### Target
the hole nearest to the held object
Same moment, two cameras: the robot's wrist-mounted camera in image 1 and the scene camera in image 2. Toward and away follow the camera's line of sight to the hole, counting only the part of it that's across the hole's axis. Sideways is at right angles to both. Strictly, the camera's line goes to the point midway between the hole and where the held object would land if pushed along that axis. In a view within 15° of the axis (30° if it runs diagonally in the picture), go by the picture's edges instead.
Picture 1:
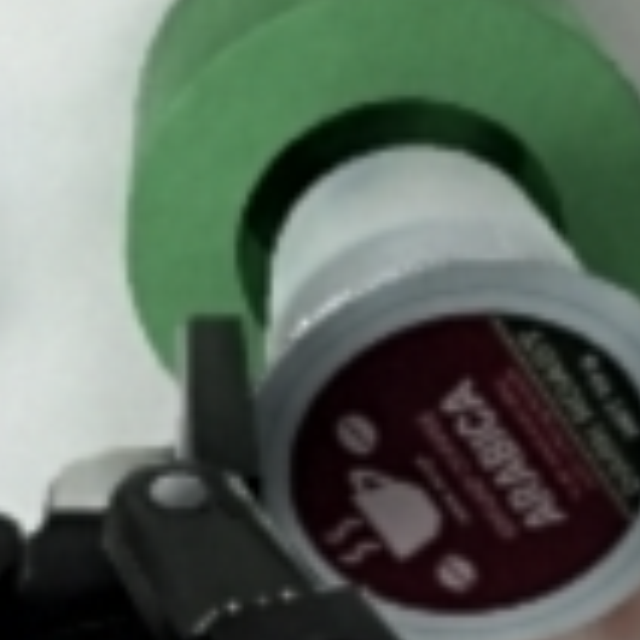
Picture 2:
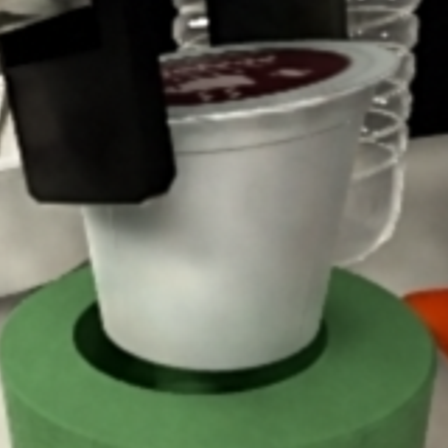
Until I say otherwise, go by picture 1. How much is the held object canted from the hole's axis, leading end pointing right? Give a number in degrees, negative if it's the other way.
-1
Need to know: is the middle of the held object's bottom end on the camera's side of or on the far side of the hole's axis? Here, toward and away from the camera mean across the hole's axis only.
far side
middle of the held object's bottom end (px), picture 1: (408, 267)
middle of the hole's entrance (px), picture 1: (399, 250)
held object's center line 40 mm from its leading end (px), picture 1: (462, 444)
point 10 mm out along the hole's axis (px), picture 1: (410, 287)
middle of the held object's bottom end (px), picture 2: (205, 321)
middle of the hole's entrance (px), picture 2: (192, 327)
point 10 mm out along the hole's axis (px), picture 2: (191, 279)
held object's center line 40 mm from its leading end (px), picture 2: (204, 103)
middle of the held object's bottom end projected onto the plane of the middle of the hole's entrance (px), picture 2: (205, 327)
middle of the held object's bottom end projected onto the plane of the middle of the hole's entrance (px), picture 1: (407, 263)
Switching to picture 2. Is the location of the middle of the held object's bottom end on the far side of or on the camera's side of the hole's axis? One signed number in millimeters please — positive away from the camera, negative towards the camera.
-0.1
